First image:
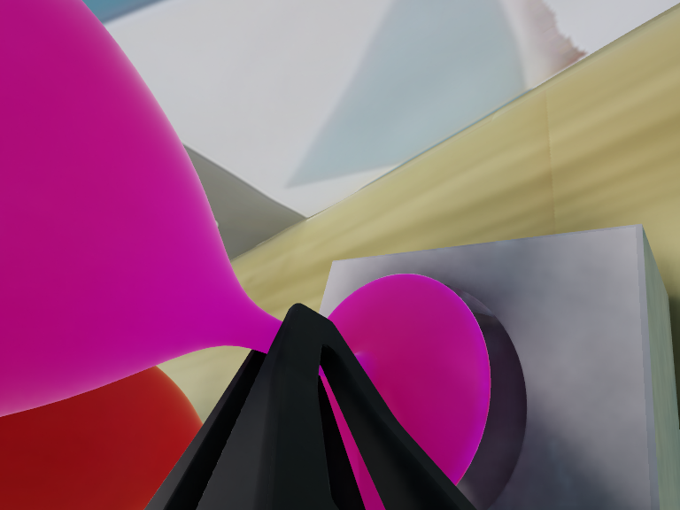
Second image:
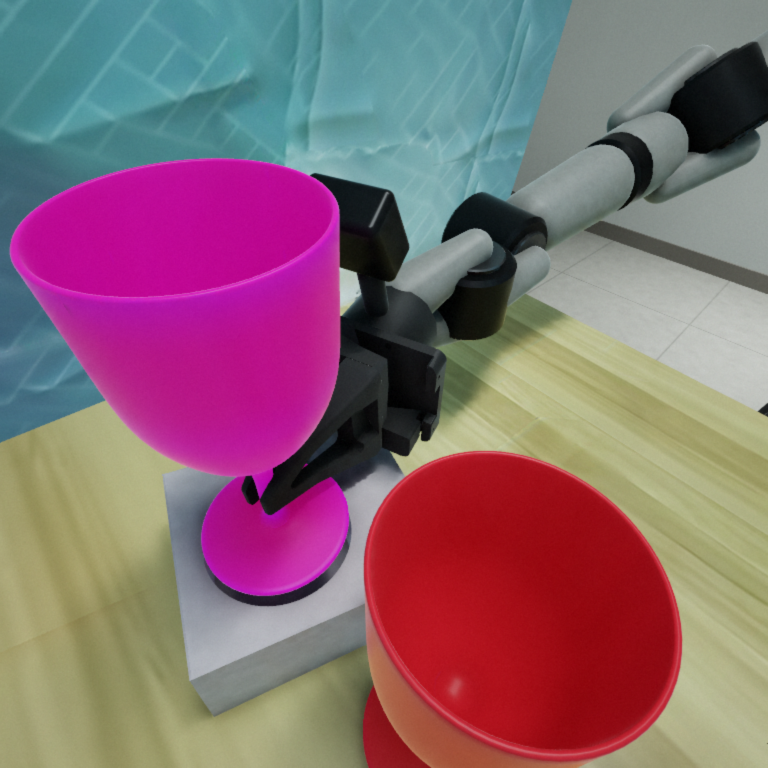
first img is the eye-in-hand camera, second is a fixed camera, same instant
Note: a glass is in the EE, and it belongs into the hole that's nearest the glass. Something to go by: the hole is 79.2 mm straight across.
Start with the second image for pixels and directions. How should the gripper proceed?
Tilt the glass's rear end 3° right and 3° away from the camera, pivoting on its leading end. Move the glass 1.6 mm away from the camera. Then guide it straight in.
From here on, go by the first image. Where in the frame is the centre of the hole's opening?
x=402, y=391
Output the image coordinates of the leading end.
x=376, y=382
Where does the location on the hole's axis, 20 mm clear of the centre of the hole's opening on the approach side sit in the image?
x=365, y=378
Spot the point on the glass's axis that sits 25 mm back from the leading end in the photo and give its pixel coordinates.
x=320, y=357
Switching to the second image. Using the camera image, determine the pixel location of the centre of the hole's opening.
x=278, y=532
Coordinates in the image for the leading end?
x=277, y=522
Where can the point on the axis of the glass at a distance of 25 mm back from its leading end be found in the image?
x=269, y=496
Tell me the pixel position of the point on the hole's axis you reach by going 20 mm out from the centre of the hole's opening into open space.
x=275, y=511
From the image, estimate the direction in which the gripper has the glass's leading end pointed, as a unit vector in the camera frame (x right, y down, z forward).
[-0.02, 0.71, 0.70]
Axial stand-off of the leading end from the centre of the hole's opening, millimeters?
12.2 mm
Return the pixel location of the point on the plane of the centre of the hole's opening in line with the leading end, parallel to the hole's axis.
x=279, y=534
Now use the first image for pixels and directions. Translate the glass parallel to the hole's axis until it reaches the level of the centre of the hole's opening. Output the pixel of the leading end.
x=398, y=389
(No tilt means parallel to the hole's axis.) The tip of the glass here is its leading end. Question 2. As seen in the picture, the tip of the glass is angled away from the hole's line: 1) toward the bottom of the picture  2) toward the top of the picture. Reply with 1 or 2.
1
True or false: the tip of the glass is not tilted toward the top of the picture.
True
